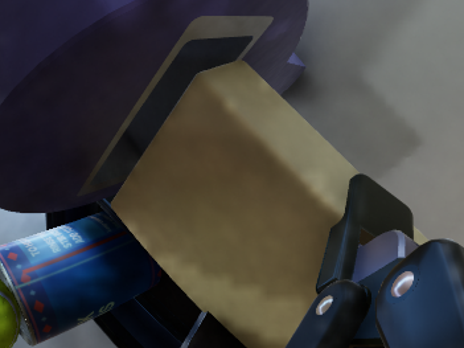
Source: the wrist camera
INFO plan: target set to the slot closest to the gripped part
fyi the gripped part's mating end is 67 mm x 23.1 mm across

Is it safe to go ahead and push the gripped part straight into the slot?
Not yet. Tilt the gripped part's rear end 8 degrees left, pivoting on its leading end. Shift the gripped part 5 mm toward the camera. Then slide it straight in.
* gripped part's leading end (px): (167, 139)
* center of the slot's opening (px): (161, 120)
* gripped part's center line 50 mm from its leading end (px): (278, 257)
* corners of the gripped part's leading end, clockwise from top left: (195, 70), (242, 56), (150, 181), (107, 205)
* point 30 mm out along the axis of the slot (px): (217, 202)
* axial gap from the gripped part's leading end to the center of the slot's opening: 4 mm
